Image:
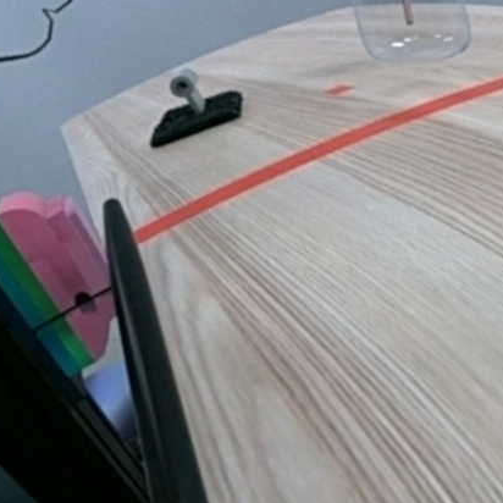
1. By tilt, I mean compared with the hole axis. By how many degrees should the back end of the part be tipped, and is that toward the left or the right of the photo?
20°, toward the left.

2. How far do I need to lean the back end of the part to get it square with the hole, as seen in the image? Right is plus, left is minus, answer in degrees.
-20°

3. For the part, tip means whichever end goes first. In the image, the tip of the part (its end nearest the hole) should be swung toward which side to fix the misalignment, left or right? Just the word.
right

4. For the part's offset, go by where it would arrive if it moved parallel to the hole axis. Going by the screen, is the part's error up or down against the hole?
The error is up on the screen.

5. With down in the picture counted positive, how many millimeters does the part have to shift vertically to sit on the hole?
6 mm

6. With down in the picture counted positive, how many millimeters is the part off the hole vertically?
-6 mm

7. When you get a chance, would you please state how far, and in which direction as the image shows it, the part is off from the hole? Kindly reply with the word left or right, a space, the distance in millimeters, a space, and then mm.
right 4 mm
